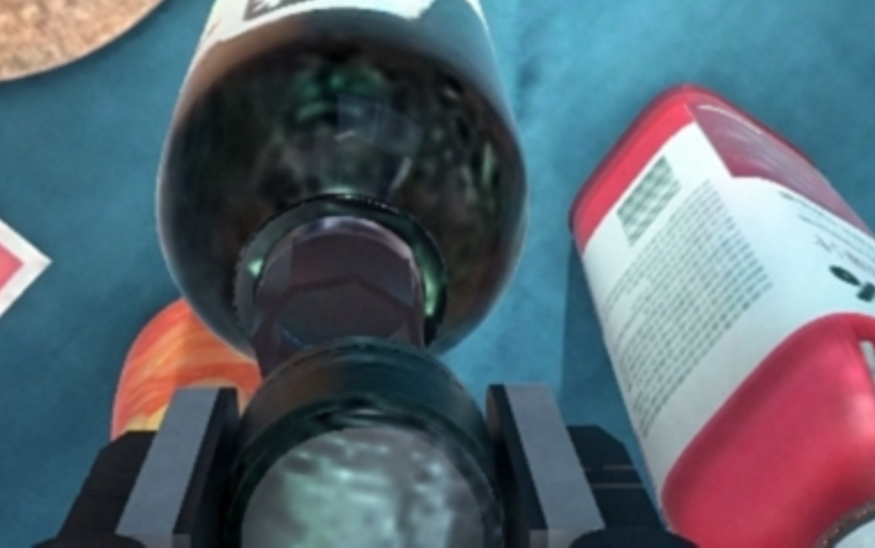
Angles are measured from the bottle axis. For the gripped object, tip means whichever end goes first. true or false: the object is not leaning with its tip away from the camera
false
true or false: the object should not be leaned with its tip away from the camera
true
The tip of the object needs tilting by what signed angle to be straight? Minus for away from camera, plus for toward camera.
+9.2°
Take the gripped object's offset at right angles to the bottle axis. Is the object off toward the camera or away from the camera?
toward the camera
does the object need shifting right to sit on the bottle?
no
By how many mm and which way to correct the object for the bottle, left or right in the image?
2.9 mm left
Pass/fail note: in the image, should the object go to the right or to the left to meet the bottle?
To the left
